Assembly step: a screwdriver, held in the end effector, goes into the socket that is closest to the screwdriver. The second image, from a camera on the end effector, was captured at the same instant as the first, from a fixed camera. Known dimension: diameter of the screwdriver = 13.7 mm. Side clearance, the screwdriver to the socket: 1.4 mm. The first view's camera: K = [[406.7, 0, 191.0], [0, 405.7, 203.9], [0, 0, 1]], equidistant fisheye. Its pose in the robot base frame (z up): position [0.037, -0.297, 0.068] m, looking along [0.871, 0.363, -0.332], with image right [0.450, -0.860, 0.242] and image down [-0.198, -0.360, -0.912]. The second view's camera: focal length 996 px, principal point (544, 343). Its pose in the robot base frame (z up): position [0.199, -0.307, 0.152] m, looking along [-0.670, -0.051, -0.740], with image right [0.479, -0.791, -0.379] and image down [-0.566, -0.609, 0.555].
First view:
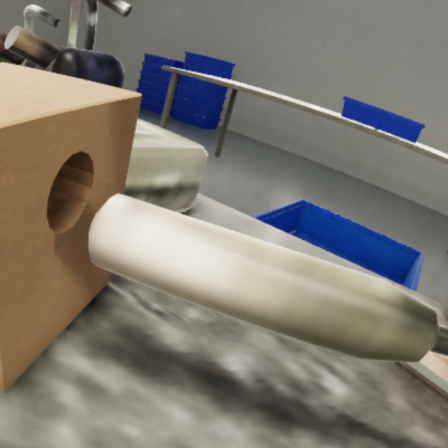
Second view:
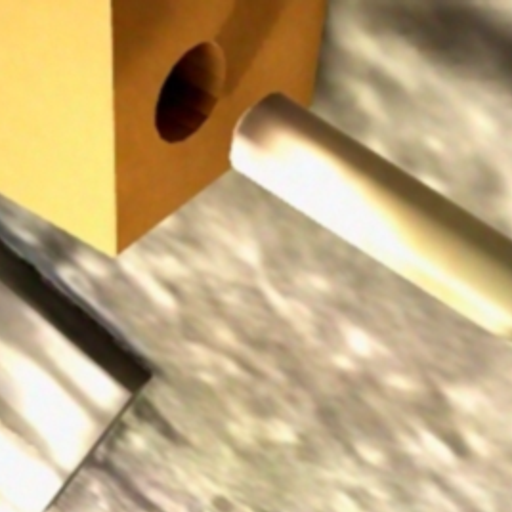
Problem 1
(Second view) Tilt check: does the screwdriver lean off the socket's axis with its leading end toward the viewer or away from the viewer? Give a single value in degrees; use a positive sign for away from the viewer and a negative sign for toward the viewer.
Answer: -0.5

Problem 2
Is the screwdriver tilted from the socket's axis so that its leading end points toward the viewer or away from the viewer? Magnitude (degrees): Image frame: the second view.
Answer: 0.5° toward

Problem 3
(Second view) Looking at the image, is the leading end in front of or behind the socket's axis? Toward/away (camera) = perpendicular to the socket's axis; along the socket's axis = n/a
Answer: Behind

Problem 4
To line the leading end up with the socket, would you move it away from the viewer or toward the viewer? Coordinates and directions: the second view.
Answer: Toward

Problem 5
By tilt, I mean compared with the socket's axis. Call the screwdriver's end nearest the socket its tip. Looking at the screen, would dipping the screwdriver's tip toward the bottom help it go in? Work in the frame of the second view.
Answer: Yes

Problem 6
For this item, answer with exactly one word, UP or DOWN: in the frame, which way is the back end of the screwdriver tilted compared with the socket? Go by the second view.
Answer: DOWN
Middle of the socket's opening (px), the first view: (71, 193)
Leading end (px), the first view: (100, 226)
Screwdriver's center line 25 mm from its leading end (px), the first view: (229, 272)
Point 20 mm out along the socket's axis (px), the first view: (166, 227)
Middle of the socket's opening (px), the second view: (191, 93)
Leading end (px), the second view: (249, 124)
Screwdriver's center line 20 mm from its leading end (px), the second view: (355, 192)
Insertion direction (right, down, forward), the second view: [-0.87, -0.49, 0.08]
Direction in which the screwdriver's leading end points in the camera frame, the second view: [-0.84, -0.54, 0.07]
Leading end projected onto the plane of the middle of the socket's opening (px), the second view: (203, 99)
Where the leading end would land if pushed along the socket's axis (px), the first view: (62, 211)
